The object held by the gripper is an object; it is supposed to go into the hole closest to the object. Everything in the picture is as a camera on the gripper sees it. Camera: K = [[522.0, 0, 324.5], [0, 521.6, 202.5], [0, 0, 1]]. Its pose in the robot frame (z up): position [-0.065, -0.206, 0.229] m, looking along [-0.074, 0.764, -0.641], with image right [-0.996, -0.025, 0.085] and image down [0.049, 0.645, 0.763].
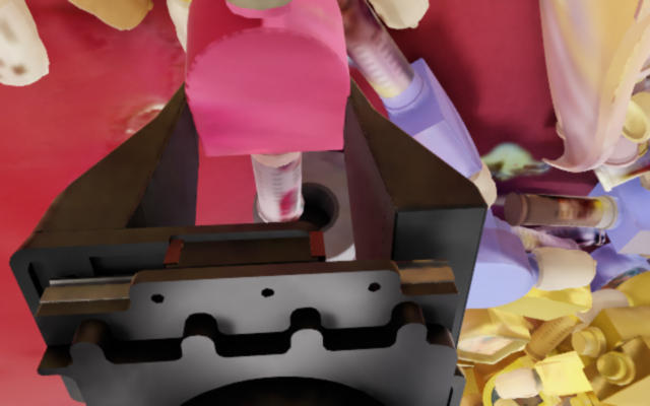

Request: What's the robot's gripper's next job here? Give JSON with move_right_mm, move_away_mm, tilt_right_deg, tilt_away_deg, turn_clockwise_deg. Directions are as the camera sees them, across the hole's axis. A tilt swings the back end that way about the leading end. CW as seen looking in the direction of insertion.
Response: {"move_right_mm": 14.7, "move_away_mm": -0.9, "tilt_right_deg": 0, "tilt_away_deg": 0, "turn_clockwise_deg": 0}

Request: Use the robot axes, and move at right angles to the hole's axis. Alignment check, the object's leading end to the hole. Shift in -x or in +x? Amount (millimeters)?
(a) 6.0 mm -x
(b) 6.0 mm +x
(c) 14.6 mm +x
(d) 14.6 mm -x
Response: d

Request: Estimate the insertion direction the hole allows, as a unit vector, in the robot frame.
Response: [0.00, 0.97, -0.25]

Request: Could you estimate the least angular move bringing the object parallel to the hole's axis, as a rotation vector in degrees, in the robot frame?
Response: [0, 0, 0]

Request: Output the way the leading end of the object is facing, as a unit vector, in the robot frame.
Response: [-0.01, 0.97, -0.26]

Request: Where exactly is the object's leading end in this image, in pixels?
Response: (280, 206)

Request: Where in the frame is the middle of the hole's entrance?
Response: (310, 208)

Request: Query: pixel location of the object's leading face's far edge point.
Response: (280, 185)

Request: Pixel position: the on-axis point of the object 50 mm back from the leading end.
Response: (276, 154)

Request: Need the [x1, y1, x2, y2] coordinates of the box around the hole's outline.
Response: [286, 186, 334, 230]

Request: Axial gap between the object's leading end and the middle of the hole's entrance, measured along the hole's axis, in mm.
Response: 1.2 mm

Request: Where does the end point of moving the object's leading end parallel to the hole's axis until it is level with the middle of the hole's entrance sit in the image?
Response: (280, 207)

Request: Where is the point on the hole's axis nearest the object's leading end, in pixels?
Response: (310, 207)

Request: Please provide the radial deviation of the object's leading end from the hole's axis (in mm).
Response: 14.7 mm
